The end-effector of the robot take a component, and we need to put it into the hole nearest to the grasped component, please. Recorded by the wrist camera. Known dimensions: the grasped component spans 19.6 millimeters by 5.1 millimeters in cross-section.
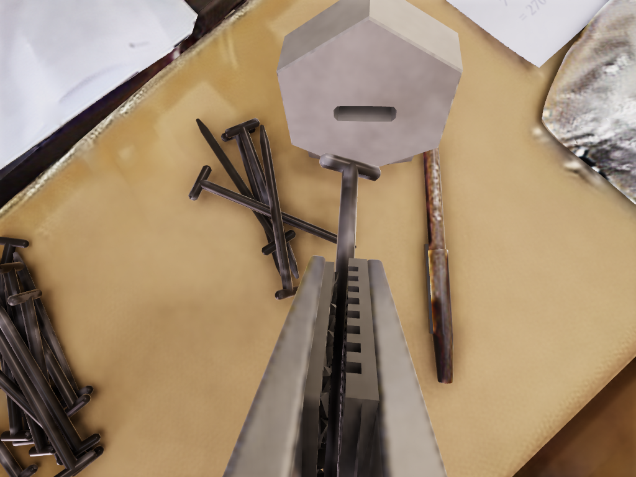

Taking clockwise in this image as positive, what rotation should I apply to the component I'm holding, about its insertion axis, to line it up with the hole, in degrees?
-21°
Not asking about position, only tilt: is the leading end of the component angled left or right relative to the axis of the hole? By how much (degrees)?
1 degree left
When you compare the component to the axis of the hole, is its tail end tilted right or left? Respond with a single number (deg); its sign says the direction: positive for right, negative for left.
1
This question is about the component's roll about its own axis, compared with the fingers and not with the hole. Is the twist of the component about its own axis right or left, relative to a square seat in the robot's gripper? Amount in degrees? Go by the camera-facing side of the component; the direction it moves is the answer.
18 degrees right
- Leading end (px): (350, 161)
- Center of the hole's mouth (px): (364, 114)
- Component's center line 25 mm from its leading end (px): (346, 230)
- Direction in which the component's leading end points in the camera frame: [0.09, -0.88, 0.46]
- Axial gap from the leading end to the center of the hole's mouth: 20.8 mm
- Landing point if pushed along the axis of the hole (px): (354, 113)
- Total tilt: 1 degree
